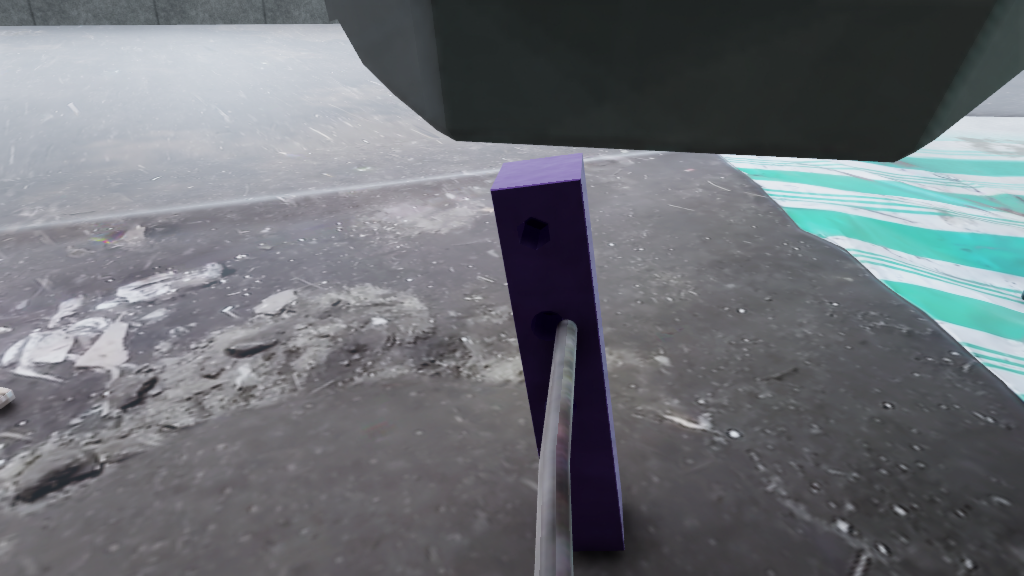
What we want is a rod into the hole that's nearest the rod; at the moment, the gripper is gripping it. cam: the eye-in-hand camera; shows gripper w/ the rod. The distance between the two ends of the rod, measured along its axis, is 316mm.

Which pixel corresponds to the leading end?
(566, 326)
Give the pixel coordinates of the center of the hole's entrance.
(548, 326)
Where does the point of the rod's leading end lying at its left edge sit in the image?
(557, 325)
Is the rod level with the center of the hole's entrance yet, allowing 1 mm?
Yes
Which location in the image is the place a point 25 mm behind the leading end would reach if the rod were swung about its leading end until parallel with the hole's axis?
(564, 364)
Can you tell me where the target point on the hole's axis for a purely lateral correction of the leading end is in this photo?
(548, 326)
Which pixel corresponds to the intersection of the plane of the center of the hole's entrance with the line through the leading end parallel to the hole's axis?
(566, 325)
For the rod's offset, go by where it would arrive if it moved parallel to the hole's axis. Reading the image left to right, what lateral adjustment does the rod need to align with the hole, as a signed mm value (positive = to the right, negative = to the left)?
-6.8 mm
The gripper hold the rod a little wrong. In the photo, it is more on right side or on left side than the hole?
Right side
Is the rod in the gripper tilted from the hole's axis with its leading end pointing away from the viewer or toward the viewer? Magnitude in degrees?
3.9 degrees away
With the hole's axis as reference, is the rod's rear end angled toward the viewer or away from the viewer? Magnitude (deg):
3.9 degrees toward
